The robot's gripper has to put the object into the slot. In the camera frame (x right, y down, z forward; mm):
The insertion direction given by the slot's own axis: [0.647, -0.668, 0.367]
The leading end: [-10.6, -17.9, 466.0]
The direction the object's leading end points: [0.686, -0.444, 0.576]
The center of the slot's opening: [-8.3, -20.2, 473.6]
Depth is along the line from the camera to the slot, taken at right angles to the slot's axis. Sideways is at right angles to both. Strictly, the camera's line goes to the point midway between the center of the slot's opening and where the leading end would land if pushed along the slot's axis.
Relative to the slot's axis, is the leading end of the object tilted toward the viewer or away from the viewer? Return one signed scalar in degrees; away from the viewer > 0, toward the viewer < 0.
14

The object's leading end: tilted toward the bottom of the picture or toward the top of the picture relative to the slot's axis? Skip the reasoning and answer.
down

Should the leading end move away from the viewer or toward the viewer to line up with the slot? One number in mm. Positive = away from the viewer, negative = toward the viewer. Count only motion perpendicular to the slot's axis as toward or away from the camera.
6
